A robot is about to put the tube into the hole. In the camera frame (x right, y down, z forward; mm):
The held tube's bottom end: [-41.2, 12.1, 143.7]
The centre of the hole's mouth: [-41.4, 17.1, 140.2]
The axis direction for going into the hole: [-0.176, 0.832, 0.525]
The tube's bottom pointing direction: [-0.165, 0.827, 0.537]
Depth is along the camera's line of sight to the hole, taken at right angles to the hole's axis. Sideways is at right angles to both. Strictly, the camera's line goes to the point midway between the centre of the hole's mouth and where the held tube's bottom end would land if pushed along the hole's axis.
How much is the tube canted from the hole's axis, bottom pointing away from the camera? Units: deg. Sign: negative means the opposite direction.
1

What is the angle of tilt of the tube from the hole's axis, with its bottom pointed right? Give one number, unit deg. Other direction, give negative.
1

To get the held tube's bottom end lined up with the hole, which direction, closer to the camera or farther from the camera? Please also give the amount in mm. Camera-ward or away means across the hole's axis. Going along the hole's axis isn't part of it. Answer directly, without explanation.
5.6 mm closer

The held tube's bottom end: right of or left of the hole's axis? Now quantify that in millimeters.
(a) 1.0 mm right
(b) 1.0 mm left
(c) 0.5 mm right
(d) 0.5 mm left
a
